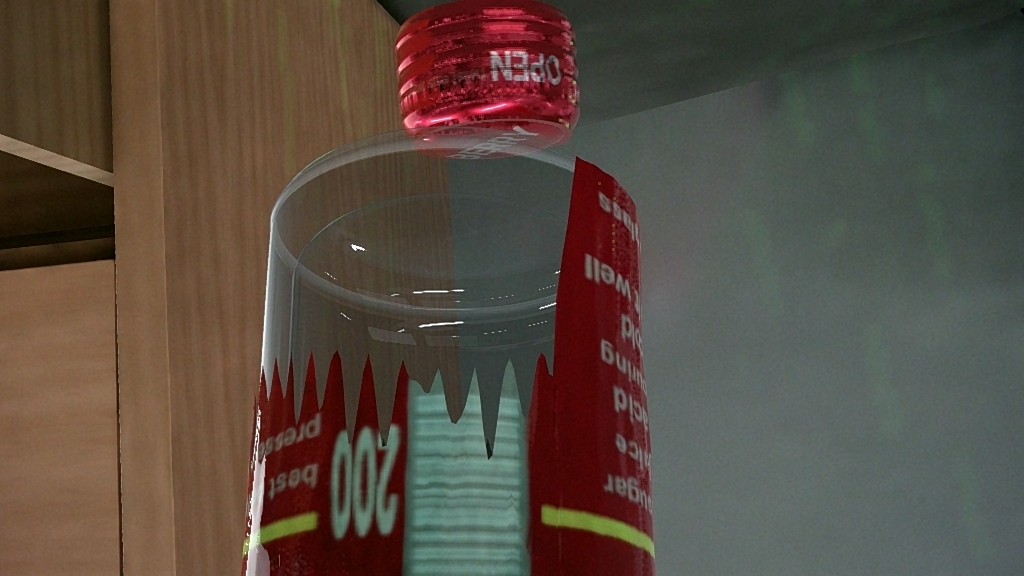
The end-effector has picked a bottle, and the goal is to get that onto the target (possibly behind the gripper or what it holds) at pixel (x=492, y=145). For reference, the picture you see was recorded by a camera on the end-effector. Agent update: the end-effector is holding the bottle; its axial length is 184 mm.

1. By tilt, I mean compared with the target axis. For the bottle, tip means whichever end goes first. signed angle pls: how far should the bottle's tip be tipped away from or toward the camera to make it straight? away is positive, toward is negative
-20°
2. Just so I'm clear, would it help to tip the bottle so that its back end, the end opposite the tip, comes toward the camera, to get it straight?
No
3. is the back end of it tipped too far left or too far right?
left
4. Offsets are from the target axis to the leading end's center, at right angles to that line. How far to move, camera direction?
5 mm away from the camera.
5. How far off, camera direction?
5 mm too close to the camera.
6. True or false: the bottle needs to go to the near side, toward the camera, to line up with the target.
False
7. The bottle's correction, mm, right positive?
6 mm
